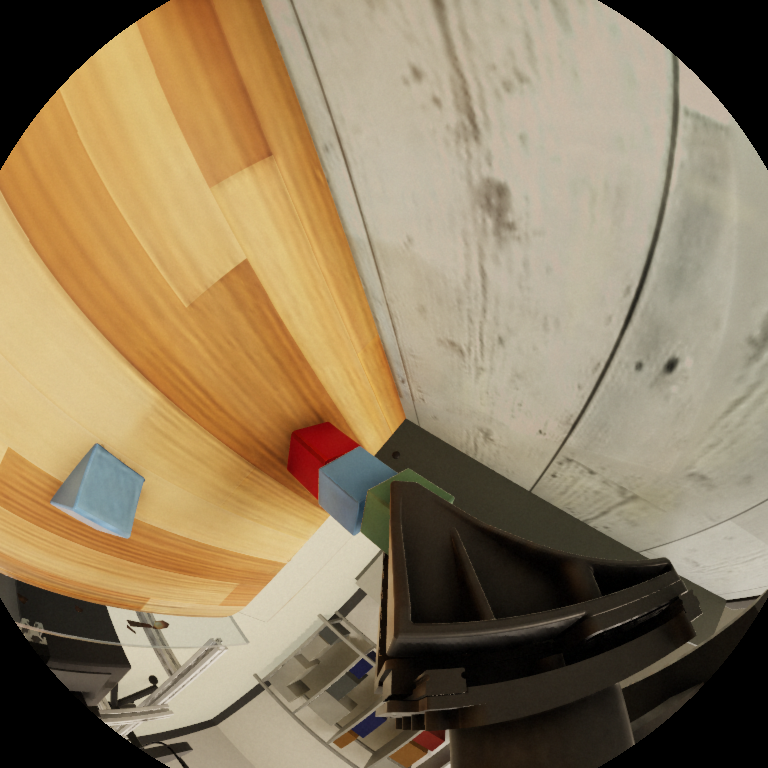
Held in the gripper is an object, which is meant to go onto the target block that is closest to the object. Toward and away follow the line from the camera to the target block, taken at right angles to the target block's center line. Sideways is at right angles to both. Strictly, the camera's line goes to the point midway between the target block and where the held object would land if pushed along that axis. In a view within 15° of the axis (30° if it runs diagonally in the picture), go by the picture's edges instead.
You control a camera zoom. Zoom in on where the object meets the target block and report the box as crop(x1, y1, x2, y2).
crop(320, 430, 460, 570)
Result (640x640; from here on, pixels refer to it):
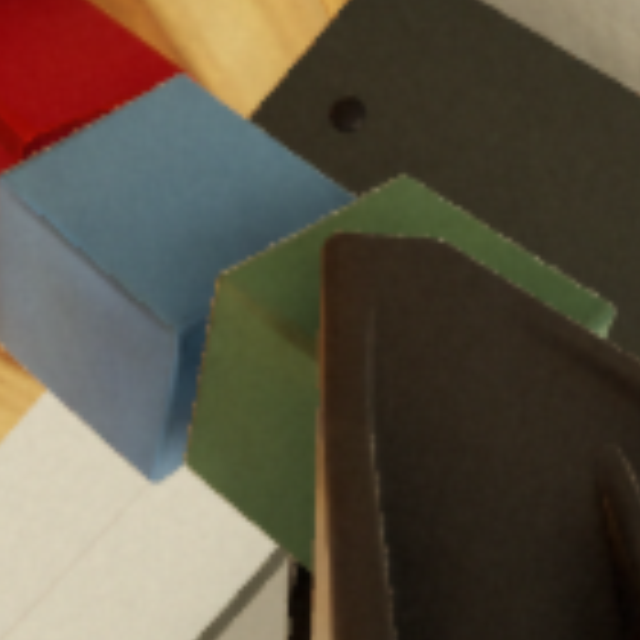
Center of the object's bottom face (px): (291, 318)
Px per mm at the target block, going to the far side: 3.0
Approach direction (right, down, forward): [-0.74, -0.42, 0.53]
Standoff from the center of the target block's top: 1.9 mm
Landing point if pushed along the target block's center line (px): (278, 308)
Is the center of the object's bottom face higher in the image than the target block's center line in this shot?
Yes
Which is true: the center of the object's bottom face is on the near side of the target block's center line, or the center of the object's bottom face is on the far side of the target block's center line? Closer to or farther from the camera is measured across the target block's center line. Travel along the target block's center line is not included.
Near side
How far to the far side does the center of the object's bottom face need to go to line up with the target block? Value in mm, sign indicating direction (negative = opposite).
4.0
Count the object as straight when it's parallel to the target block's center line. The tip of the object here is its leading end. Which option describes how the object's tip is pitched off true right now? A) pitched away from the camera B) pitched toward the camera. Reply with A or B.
A
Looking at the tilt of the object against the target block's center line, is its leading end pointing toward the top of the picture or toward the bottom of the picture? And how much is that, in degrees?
0°
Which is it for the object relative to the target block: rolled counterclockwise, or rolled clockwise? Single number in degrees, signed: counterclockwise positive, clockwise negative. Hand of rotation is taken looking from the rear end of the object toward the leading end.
-5
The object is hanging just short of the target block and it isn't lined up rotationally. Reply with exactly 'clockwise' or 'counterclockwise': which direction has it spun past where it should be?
clockwise
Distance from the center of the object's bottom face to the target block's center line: 6.4 mm
